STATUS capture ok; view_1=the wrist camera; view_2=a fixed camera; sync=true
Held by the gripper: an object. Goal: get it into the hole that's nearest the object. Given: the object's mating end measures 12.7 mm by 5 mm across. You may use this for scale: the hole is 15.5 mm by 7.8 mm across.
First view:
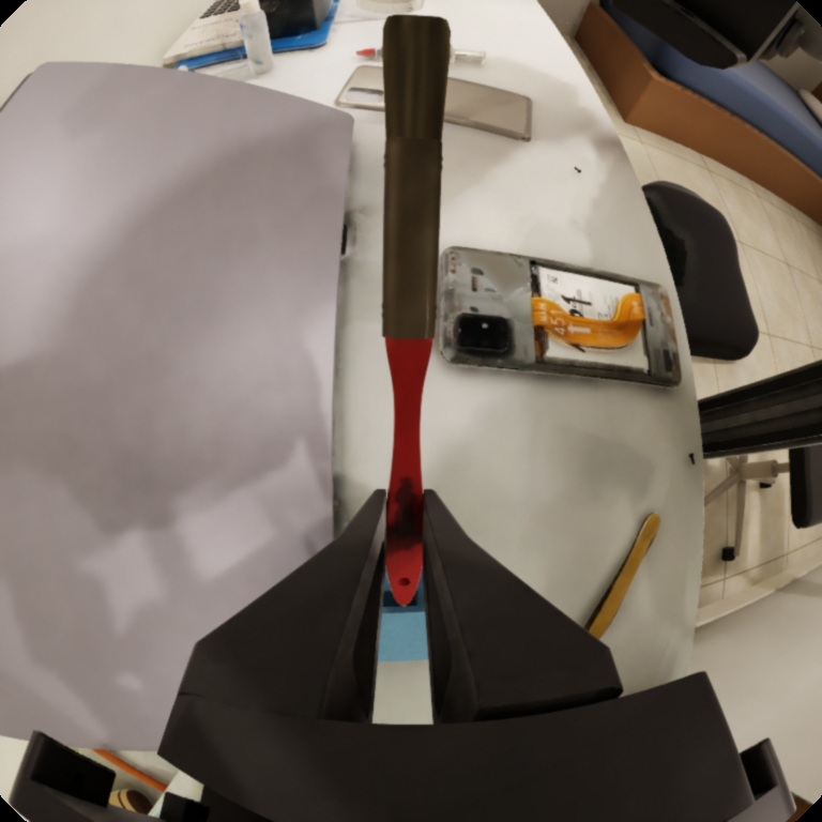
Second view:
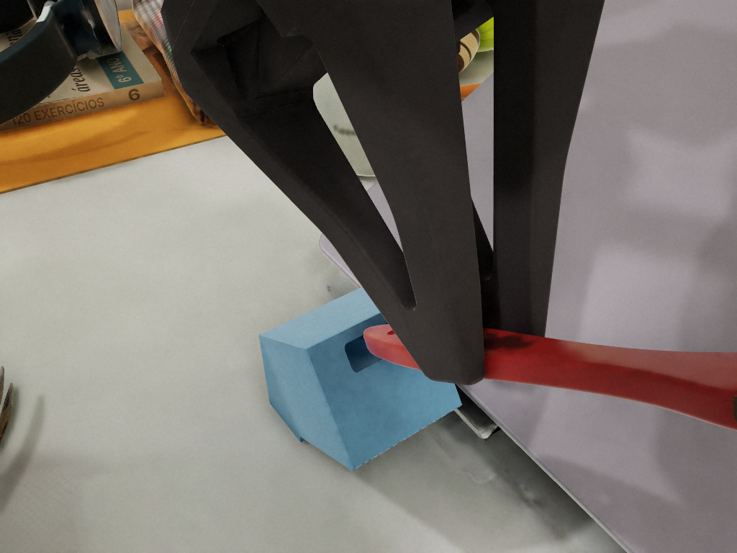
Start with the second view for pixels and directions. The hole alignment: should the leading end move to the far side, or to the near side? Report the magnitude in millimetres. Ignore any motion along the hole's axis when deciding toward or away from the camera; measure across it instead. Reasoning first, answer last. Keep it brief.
The second view: leading end at (370, 337), hole at (375, 346)
The first view: leading end at (403, 601), hole at (398, 598)
Let g be the gap along the axis, d the offset away from the second view's camera, and s the offset downward in the second view
s ≈ -1.8 mm
In the second view it looks -1.6 mm out along the axis: 0.46 g + 0.89 d + 0.01 s = -1.6
In the first view it looks 1.7 mm across the axis (right is positive): -0.87 d + 0.5 s = 1.7
Solving: g = 2.3 mm, d = -3.0 mm
Answer: Far side, 3.0 mm
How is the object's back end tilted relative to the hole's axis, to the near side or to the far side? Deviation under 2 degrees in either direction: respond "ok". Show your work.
Leading end at (370, 337)
50 mm back along its center line: (502, 355)
If it were straight, that would be at (498, 364)
The difference has a component of 2.2 px to the far side
At about 4.67 px/mm, that's 2.2 / 4.67 = 0.5 mm
Its back end leans asin(0.5 / 50) = 1° that way, so its leading end points to the near side
Answer: ok
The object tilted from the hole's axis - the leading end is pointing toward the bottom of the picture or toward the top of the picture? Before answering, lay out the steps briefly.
Leading end at (370, 337)
50 mm back along its center line: (502, 355)
If it were straight, that would be at (498, 364)
The difference has a component of 9.2 px toward the top of the picture
At about 5.82 px/mm, that's 9.2 / 5.82 = 1.6 mm
Its back end leans asin(1.6 / 50) = 2° that way, so its leading end points toward the bottom of the picture
Answer: Down
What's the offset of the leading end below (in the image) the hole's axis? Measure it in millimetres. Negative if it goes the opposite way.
-1.8
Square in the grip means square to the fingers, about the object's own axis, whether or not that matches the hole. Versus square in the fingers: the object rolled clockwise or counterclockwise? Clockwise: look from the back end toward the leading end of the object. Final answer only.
Counterclockwise
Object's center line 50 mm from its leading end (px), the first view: (405, 495)
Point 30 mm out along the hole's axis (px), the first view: (401, 542)
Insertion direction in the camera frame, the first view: [-0.05, 0.91, 0.41]
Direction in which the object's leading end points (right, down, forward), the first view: [-0.02, 0.90, 0.43]
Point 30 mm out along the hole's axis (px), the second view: (440, 361)
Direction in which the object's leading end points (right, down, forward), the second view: [-0.45, 0.02, 0.89]
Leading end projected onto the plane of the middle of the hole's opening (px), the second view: (365, 336)
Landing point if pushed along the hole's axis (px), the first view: (403, 604)
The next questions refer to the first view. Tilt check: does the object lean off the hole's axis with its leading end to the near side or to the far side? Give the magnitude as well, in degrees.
Far side, 1 degree
